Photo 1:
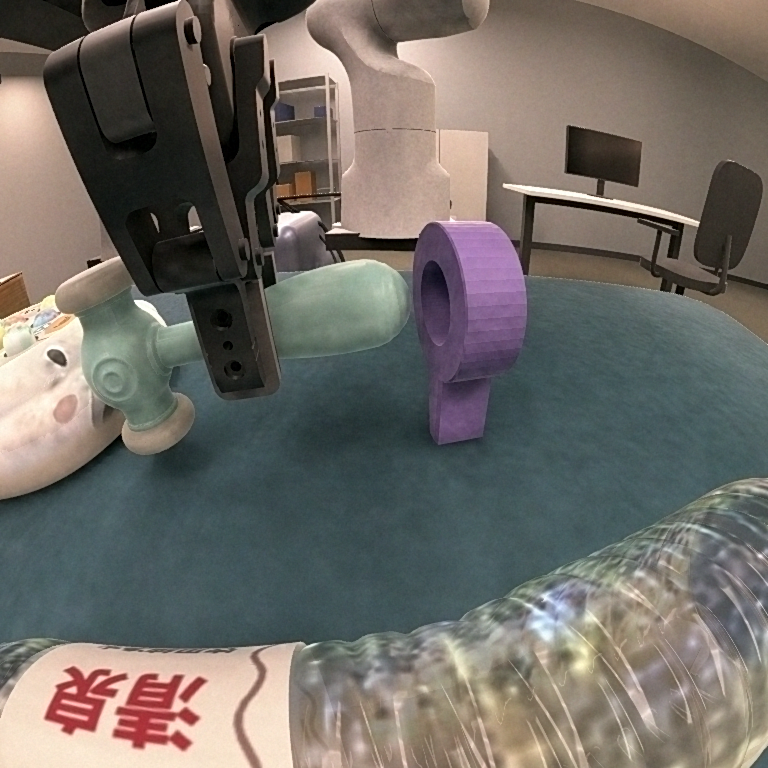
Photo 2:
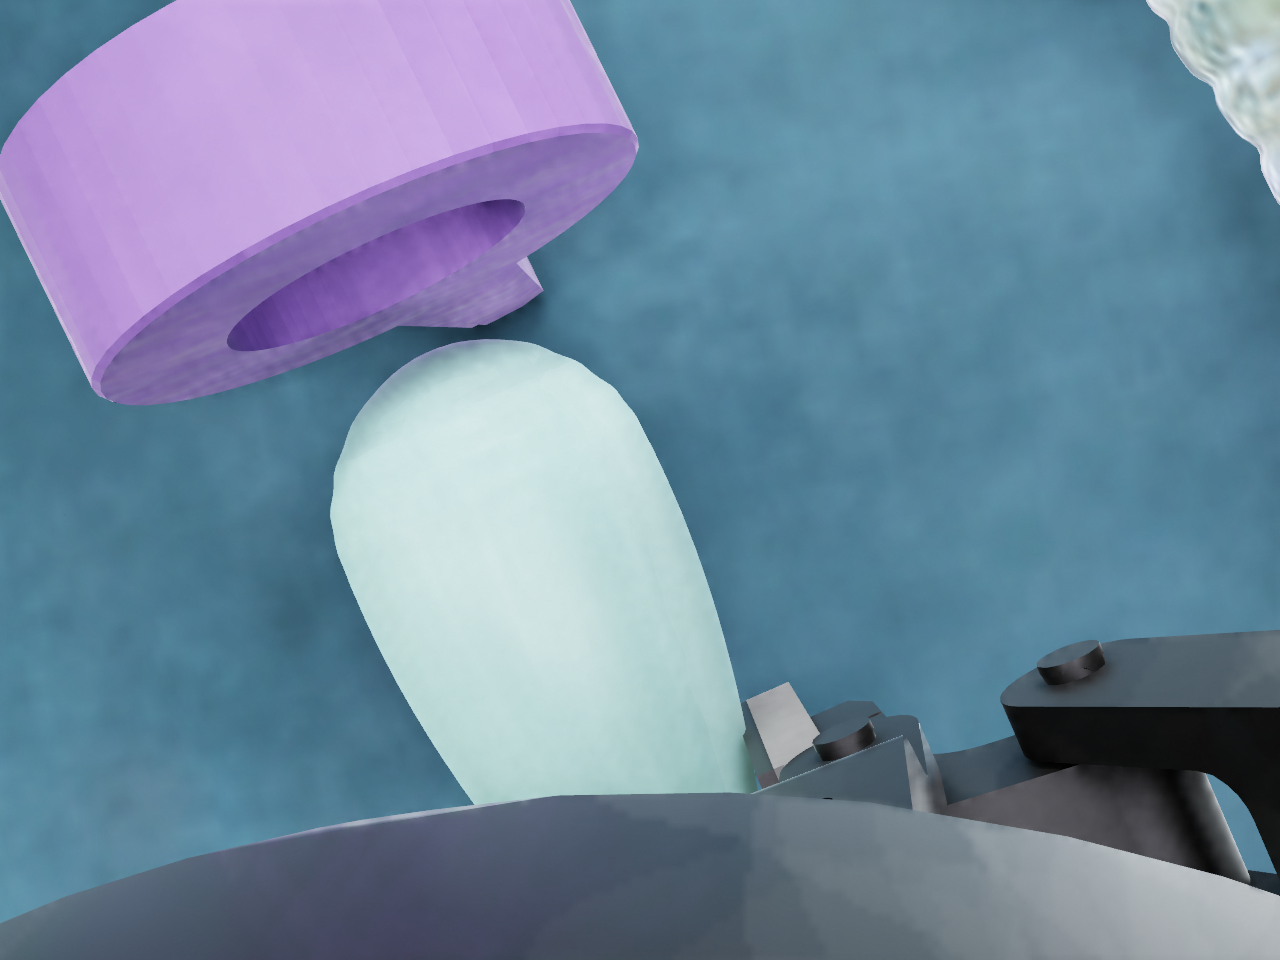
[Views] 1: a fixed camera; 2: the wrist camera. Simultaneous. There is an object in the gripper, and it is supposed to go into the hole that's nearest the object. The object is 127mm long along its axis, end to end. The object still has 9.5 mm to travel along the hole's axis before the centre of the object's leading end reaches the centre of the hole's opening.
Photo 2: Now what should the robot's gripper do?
Tilt the object's tail end 6° to the near side, pivoting on its leading end. Move the object 1 mm left and 4 mm to the far side. Then push it straight in.
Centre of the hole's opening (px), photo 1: (434,302)
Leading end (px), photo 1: (410,295)
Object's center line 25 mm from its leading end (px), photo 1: (338,308)
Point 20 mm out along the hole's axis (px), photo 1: (379,307)
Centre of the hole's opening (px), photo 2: (379,277)
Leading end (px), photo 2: (427,352)
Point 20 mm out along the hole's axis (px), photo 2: (467,457)
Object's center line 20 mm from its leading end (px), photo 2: (514,538)
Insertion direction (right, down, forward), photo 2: [-0.44, -0.90, 0.01]
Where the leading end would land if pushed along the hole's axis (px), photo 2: (384,264)
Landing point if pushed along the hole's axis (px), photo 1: (435,293)
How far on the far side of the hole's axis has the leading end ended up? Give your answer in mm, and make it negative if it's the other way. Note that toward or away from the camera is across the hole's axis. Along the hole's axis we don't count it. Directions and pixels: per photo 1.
-3
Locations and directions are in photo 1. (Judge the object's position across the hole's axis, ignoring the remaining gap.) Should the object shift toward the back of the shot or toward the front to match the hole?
Toward the back
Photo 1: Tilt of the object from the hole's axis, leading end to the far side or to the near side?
Near side
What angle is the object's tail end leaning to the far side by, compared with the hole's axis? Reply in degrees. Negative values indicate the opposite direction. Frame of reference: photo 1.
4
